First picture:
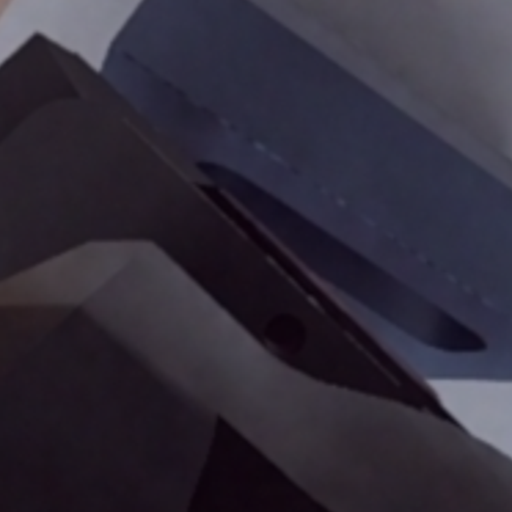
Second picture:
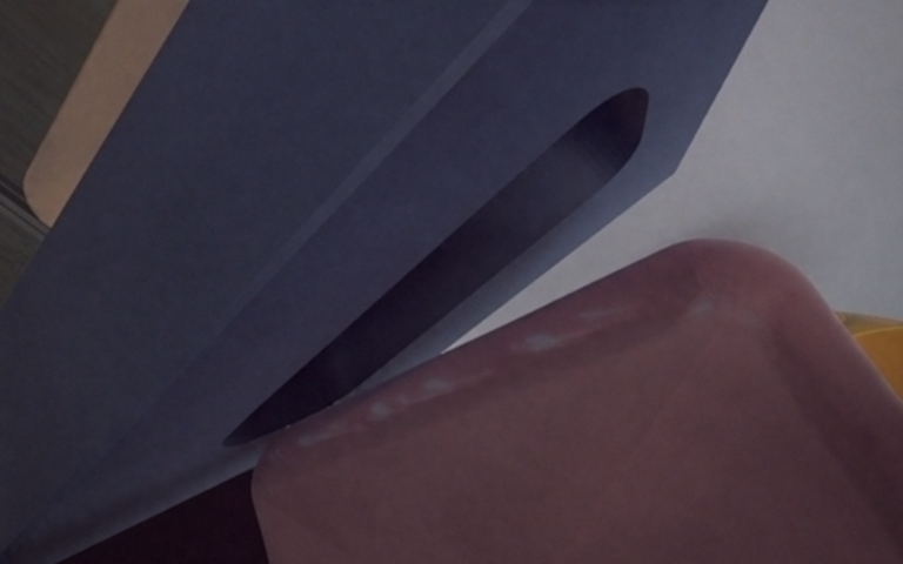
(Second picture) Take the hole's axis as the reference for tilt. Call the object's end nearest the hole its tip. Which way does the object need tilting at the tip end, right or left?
Left
